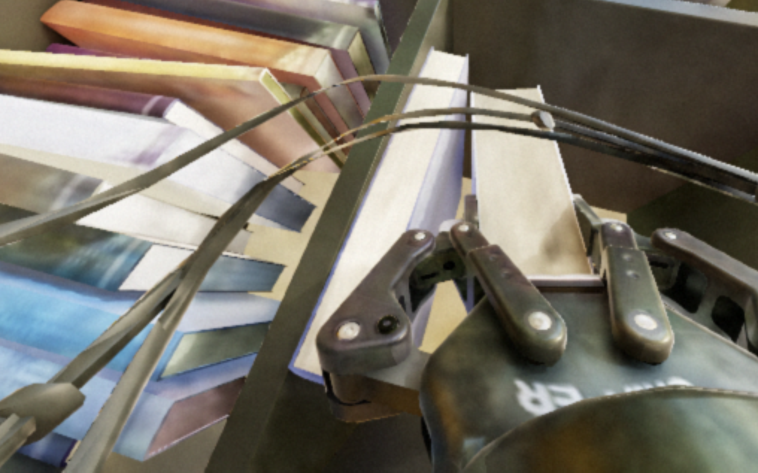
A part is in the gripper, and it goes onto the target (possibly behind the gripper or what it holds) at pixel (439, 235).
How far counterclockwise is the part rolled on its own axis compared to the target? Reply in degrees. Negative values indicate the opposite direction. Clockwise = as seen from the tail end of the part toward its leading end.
-9.3

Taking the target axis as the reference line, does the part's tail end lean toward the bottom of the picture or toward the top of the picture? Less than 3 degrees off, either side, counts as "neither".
Up

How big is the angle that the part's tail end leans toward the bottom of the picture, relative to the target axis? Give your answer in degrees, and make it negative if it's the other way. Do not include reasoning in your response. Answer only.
-14.9

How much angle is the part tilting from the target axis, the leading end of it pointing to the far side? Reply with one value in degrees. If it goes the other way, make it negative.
-0.2

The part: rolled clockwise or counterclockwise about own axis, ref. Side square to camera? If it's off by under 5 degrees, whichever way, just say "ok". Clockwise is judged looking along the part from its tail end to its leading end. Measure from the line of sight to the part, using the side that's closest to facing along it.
Clockwise

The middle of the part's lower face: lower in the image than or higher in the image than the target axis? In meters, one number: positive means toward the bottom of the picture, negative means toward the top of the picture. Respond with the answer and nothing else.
0.0210

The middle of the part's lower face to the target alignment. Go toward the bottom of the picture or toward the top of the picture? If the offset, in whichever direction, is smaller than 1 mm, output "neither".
Up

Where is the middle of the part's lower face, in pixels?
[475, 269]

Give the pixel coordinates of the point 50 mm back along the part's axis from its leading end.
[532, 267]

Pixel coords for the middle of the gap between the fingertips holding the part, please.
[519, 207]

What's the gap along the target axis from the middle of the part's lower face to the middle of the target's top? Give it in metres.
0.0399 m

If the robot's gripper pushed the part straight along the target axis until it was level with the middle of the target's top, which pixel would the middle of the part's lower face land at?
[431, 257]
